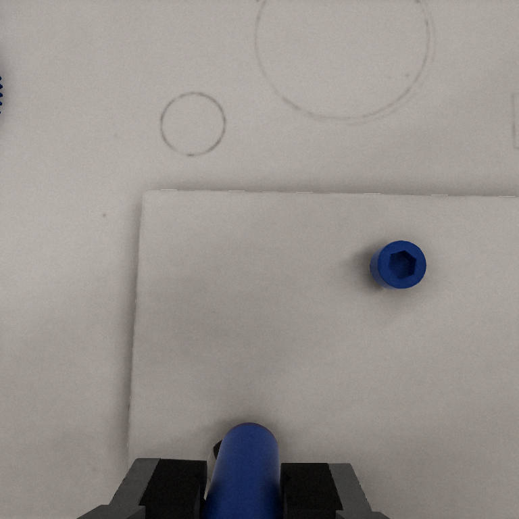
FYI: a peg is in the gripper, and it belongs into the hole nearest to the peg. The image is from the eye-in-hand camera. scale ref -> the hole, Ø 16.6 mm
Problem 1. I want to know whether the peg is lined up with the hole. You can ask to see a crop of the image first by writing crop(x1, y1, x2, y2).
crop(120, 329, 310, 519)
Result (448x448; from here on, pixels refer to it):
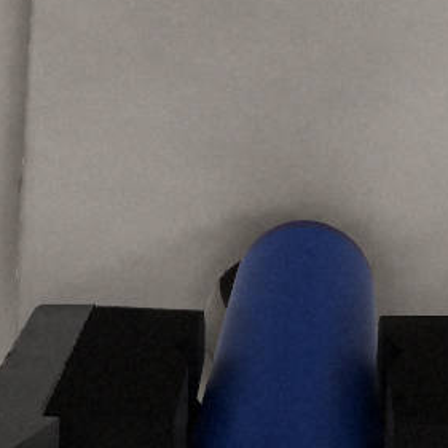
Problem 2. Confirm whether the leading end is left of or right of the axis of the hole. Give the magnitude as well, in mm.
Right, 3.3 mm
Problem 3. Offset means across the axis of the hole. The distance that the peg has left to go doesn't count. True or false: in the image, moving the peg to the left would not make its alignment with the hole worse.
True
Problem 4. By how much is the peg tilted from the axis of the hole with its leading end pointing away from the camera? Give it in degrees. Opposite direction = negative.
-4
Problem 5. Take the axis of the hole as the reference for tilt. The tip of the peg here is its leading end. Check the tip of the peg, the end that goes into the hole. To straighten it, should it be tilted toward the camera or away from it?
Away from it
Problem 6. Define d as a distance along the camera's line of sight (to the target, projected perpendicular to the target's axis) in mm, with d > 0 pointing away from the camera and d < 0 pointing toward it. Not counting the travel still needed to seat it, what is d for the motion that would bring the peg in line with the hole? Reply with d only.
8.0
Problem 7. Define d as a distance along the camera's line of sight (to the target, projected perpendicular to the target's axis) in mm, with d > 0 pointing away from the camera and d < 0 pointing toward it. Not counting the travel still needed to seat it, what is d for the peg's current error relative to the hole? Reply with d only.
-8.0
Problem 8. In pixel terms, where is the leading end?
(304, 289)
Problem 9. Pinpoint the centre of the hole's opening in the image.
(271, 324)
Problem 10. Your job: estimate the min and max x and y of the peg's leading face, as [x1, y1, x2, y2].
[235, 218, 374, 360]
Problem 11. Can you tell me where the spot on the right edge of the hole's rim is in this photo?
(339, 336)
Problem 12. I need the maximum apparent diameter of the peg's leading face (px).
142 px
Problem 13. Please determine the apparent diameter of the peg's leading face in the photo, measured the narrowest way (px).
139 px
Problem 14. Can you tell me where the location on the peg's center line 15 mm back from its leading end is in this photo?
(297, 362)
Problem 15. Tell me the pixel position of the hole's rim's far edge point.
(260, 396)
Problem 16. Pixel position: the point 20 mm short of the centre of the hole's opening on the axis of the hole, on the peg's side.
(254, 413)
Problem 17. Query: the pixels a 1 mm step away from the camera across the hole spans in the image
8.5
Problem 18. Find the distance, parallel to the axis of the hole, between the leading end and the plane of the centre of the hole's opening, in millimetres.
8.0 mm
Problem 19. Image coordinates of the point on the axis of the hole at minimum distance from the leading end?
(265, 356)
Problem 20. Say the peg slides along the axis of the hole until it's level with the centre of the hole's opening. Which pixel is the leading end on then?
(307, 262)
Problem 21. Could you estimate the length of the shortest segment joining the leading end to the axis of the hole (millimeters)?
8.6 mm
